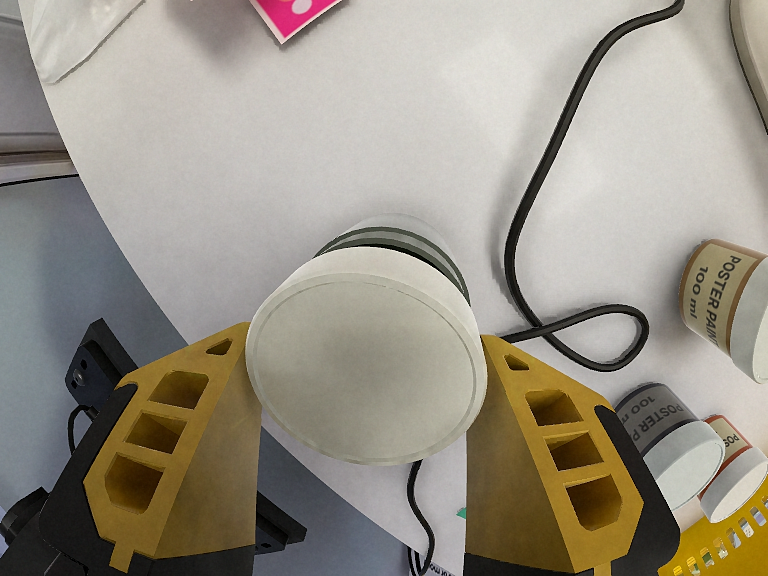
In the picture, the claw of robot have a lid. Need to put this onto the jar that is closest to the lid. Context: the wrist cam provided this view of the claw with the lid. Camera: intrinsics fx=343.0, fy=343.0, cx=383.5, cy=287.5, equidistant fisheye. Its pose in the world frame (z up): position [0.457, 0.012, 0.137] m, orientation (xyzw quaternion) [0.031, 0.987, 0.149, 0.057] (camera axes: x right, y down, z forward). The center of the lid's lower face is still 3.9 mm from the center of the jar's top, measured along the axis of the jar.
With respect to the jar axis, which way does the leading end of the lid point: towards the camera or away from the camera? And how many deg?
towards, 5 deg
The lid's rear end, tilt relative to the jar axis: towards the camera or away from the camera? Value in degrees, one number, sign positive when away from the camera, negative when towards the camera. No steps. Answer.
5
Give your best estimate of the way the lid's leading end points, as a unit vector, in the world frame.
[-0.03, -0.08, -1.00]
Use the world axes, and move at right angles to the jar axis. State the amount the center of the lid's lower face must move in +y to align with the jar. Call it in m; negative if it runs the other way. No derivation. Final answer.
-0.004
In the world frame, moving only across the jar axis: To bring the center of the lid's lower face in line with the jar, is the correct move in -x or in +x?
-x
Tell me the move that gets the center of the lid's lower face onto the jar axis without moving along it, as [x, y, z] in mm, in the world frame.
[-1.5, -3.7, 0.0]
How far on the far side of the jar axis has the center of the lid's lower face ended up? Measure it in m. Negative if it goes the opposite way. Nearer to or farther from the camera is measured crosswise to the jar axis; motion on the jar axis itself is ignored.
0.004
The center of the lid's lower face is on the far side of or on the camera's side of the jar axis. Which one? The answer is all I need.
far side
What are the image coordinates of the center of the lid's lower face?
(370, 352)
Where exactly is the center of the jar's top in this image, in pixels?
(376, 332)
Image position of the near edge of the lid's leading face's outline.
(399, 251)
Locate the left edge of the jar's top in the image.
(287, 304)
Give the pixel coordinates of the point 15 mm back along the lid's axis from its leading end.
(359, 389)
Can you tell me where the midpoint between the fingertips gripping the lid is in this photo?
(366, 339)
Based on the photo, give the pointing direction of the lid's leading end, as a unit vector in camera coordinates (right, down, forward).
[0.13, -0.38, 0.92]
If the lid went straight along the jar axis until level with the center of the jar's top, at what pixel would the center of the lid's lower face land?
(372, 345)
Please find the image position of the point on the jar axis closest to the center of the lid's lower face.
(374, 338)
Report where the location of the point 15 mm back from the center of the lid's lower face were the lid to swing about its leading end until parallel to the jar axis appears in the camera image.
(360, 384)
